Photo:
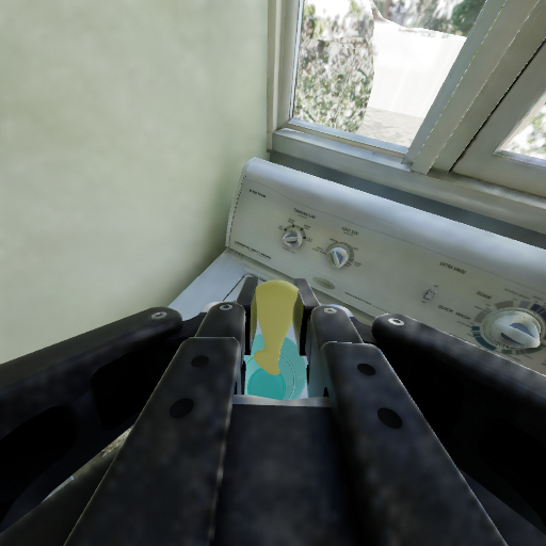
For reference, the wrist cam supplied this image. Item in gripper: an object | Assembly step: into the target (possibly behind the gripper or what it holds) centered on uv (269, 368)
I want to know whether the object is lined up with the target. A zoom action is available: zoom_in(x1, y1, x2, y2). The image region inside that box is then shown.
zoom_in(190, 310, 380, 500)
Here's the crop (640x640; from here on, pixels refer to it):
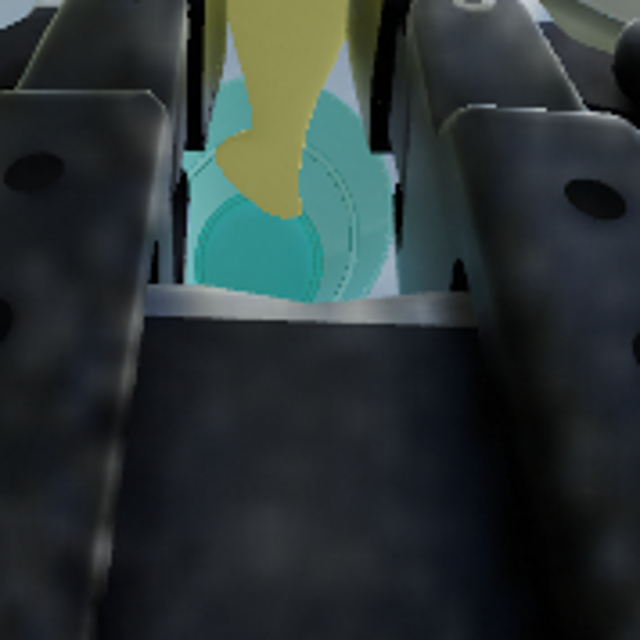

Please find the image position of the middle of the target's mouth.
(268,195)

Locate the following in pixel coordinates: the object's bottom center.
(283,217)

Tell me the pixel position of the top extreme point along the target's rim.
(269,76)

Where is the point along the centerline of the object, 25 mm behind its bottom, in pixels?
(285,198)

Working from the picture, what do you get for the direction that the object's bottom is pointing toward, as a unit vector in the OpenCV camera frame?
[-0.03, 0.61, 0.79]

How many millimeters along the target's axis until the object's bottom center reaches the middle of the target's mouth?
Hard to tell when looking along the axis: roughly 0 to 11 mm. A look from the side would help.

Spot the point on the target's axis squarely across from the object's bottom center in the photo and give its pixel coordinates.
(268,192)

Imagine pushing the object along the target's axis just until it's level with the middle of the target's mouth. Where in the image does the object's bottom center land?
(282,220)

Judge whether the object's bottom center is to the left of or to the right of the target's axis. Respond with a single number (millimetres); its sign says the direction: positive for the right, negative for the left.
5

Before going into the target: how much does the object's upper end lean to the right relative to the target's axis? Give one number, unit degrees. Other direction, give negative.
-1

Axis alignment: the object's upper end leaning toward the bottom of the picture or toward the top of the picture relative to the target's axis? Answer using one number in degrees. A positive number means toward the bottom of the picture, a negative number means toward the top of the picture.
0

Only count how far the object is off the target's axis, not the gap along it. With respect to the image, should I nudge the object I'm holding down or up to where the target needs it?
up

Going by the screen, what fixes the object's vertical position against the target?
Bring it higher
